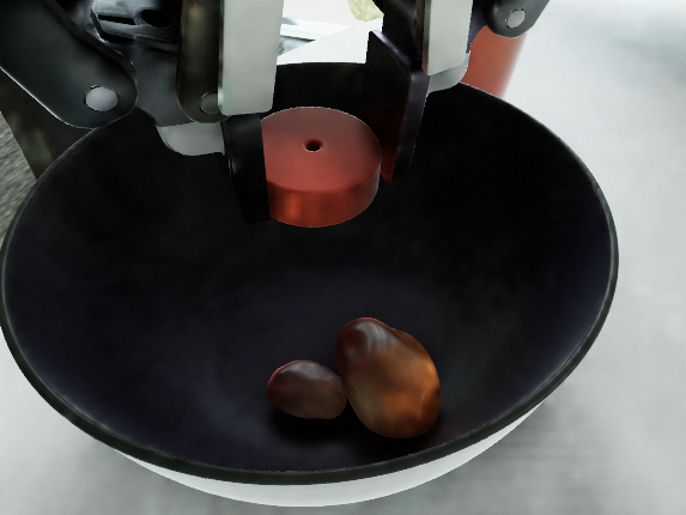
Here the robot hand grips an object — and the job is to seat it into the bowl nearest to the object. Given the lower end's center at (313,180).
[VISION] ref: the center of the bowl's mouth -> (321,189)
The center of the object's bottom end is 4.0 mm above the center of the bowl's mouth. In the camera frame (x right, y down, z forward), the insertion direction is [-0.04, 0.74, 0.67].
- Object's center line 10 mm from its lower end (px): (312,153)
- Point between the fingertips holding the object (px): (313,176)
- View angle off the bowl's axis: 52 degrees
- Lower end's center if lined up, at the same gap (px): (321,178)
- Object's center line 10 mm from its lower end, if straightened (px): (311,151)
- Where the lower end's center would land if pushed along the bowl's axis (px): (314,191)
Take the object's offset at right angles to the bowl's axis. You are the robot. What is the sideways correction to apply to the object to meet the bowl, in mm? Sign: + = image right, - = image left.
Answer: +2 mm
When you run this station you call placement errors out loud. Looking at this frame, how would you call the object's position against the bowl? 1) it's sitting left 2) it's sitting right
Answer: 1
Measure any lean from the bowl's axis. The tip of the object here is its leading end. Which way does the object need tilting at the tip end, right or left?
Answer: Right
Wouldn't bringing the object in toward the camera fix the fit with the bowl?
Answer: No
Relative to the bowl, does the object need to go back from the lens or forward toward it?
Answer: Back from the lens, 1 mm.
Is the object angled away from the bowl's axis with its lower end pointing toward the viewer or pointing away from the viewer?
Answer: Away
